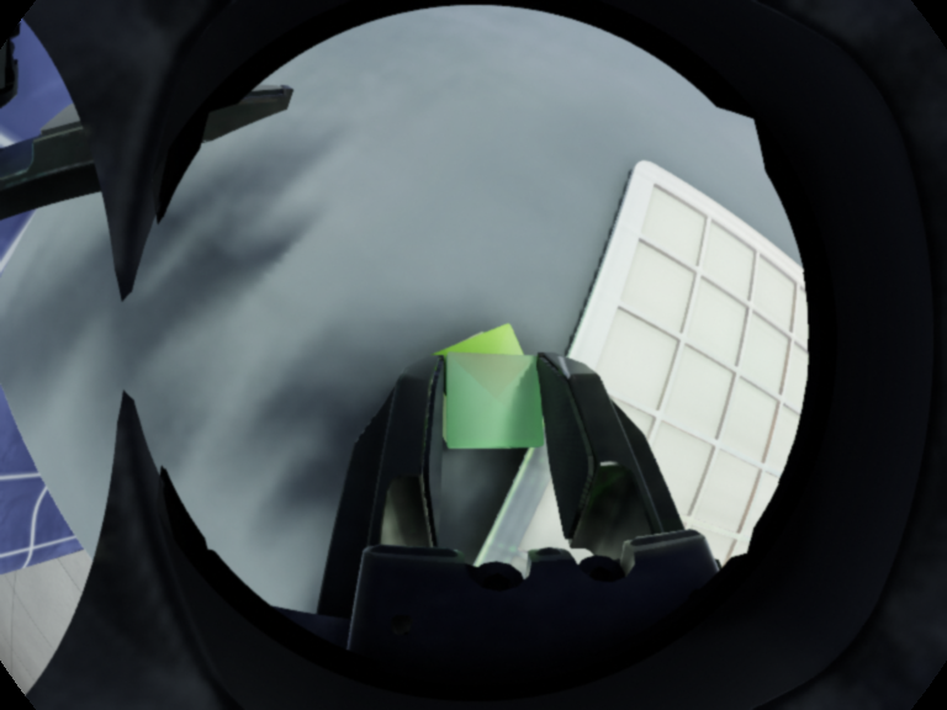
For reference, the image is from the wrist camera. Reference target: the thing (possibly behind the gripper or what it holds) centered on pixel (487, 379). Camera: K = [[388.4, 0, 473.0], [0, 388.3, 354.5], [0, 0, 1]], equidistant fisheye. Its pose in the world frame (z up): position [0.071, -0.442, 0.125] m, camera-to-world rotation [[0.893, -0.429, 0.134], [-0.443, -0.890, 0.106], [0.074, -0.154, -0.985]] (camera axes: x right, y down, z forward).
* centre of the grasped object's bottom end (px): (493,401)
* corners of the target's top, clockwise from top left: (427,355), (509,321), (545,402), (463,439)
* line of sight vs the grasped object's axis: 20 deg
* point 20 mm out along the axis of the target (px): (496,371)
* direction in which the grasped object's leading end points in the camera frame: [-0.20, 0.36, 0.91]
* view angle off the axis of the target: 8 deg
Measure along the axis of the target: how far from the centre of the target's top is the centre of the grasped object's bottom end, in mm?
Unclear when looking along the axis: roughly 0 to 8 mm. A look from the side would settle it.
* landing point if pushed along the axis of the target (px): (490,402)
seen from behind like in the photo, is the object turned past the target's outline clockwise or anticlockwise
clockwise
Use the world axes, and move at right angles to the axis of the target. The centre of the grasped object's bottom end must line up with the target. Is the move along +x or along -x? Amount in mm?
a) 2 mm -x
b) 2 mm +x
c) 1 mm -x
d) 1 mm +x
b
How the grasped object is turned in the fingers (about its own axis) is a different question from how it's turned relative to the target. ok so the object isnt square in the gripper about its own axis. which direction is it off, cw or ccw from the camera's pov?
ccw
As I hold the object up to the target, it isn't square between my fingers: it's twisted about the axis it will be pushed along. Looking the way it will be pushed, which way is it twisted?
Counterclockwise
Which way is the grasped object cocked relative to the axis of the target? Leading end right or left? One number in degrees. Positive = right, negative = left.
-7
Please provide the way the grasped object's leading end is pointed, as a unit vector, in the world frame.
[-0.21, -0.14, -0.97]
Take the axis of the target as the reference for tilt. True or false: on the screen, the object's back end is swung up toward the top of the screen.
True
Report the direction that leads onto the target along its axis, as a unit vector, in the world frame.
[0.00, 0.00, -1.00]
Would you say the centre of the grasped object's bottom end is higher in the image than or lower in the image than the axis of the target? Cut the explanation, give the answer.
lower
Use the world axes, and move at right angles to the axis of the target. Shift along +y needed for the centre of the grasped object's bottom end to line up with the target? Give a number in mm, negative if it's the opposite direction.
+7
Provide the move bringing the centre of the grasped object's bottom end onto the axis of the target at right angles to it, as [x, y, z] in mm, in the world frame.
[2.1, 6.6, 0.0]
